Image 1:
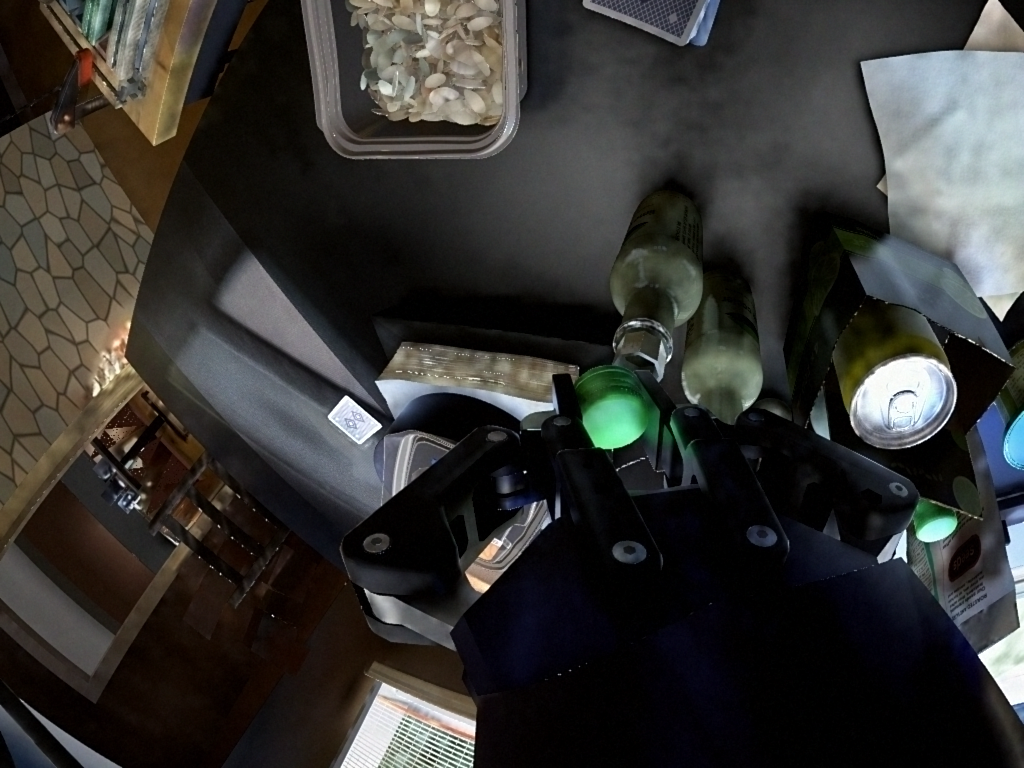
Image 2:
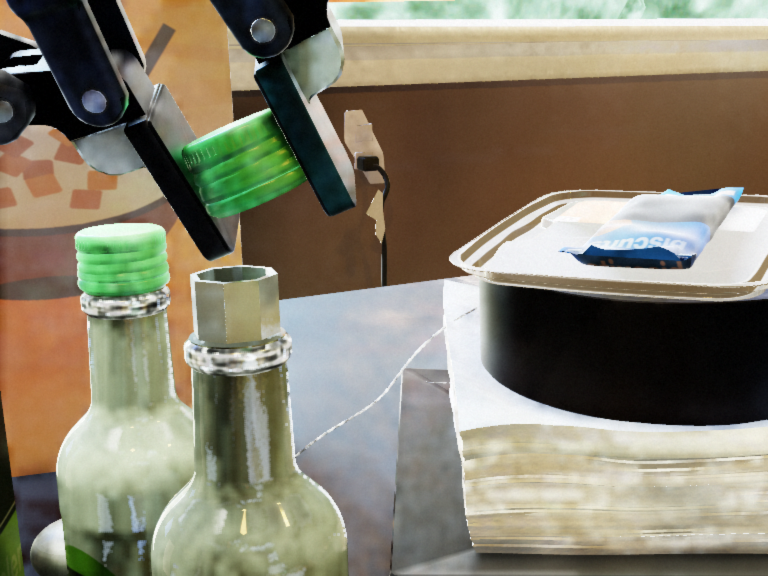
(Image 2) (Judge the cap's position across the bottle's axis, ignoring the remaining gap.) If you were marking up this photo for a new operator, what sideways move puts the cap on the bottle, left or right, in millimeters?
Left, 8 mm
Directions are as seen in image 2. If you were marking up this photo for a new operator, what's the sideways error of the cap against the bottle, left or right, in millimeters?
Right, 8 mm
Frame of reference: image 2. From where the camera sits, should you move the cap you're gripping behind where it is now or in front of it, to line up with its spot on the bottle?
Behind
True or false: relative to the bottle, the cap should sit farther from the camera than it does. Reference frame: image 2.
True
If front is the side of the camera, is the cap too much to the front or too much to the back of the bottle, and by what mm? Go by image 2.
Too much to the front, 6 mm.
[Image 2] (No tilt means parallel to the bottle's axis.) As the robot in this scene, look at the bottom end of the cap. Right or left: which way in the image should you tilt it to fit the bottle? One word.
left
